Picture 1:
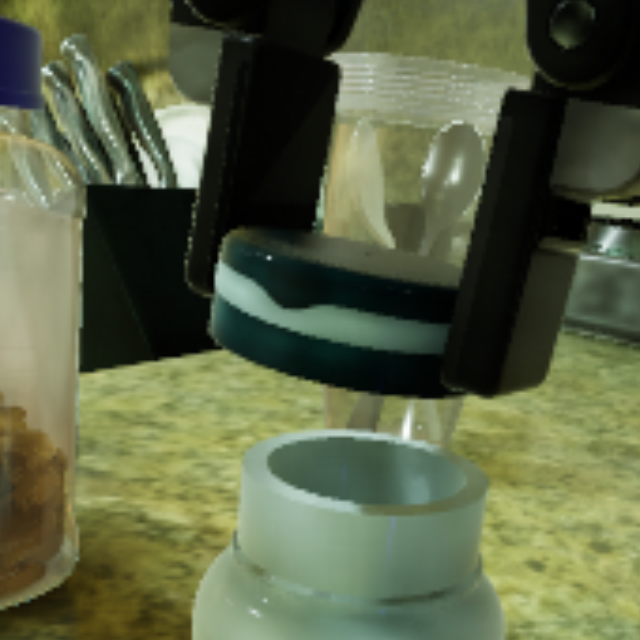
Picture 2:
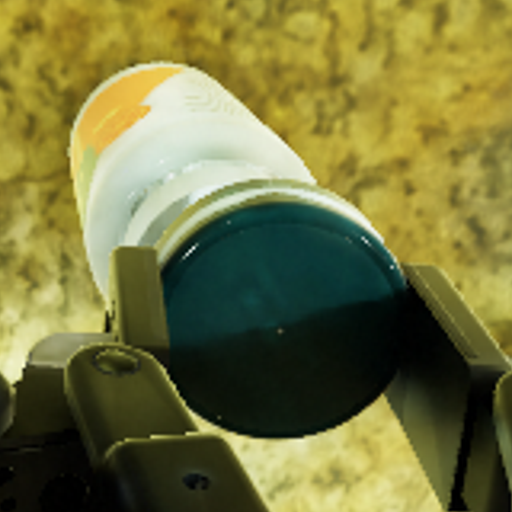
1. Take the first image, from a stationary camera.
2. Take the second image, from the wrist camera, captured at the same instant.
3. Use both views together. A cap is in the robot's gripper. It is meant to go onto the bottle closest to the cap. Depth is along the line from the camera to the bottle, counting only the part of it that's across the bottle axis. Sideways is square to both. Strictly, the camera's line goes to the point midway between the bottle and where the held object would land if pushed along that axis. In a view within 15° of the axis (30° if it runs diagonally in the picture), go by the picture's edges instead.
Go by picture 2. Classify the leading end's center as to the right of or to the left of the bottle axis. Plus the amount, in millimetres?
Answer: Right, 4.5 mm
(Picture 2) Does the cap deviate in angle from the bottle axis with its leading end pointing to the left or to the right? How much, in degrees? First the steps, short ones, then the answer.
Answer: Leading end at (266, 291)
10 mm back along its center line: (275, 318)
If it were straight, that would be at (280, 316)
The difference has a component of 5.4 px to the left
At about 6.41 px/mm, that's 5.4 / 6.41 = 0.8 mm
Its rear end leans asin(0.8 / 10) = 5° that way, so its leading end points to the right
=> Right, 5 degrees
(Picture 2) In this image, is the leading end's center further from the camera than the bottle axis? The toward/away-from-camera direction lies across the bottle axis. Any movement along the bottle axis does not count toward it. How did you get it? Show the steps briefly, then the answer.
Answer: Picture 2: leading end at (266, 291), bottle at (230, 281)
Picture 1: leading end at (349, 354), bottle at (366, 466)
Let g be the gap along the axis, d the offset away from picture 2's camera, and s the offset to the right in picture 2
s ≈ 4.5 mm
In picture 2 it looks 4.0 mm out along the axis: 0.41 g + 0.91 d - 0.03 s = 4.0
In picture 1 it looks 15.9 mm out along the axis: 0.94 g + 0.33 d - 0.01 s = 15.9
Solving: g = 18.3 mm, d = -3.7 mm
=> No
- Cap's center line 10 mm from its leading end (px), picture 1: (362, 287)
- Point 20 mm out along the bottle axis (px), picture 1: (381, 340)
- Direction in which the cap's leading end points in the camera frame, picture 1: [-0.20, 0.94, 0.29]
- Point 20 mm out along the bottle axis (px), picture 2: (253, 326)
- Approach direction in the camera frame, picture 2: [0.00, -0.26, 0.97]
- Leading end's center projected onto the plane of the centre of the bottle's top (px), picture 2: (243, 254)
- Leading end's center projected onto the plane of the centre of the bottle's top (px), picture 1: (336, 471)
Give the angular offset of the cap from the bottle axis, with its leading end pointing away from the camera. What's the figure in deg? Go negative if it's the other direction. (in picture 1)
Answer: 0
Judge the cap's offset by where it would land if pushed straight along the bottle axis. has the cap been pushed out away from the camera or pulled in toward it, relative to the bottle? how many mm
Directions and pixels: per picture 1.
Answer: pulled in toward the camera, 3.7 mm
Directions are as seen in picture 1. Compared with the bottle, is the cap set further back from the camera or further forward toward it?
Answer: Further forward
